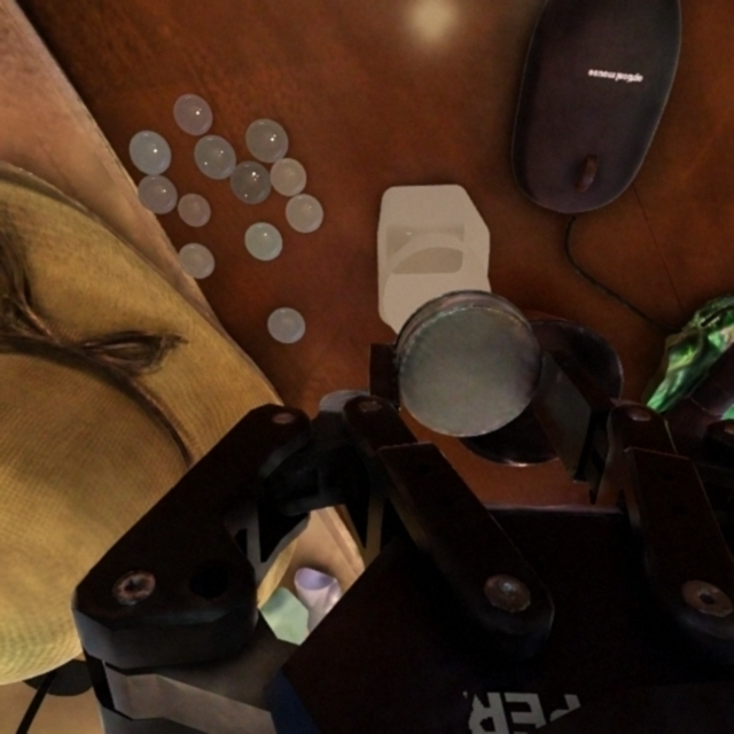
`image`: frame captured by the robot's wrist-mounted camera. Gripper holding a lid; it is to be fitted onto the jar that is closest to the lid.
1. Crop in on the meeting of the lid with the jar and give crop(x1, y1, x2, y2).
crop(320, 170, 610, 460)
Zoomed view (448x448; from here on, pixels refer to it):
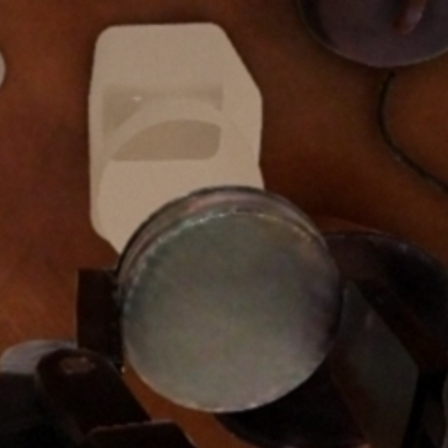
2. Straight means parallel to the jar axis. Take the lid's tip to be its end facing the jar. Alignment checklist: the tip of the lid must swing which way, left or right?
right
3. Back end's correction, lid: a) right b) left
b
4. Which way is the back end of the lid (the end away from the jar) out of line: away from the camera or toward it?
Toward it
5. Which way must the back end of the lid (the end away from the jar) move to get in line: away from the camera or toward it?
Away from the camera
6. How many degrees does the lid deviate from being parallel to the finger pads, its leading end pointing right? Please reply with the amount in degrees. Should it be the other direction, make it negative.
0
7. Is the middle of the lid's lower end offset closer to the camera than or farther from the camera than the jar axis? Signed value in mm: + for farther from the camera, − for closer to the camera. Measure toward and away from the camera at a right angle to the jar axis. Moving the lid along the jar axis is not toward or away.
+7.5
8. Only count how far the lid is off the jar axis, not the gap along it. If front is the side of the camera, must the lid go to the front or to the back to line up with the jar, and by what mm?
To the front, 7.5 mm.
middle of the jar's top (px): (180, 201)
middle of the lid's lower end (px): (220, 291)
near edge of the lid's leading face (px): (198, 188)
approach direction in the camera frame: [0.04, -0.48, 0.88]
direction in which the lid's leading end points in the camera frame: [-0.01, -0.43, 0.90]
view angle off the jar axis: 23 degrees
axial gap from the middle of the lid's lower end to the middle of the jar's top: 31.7 mm
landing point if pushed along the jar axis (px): (205, 226)
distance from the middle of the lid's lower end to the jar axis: 8.7 mm
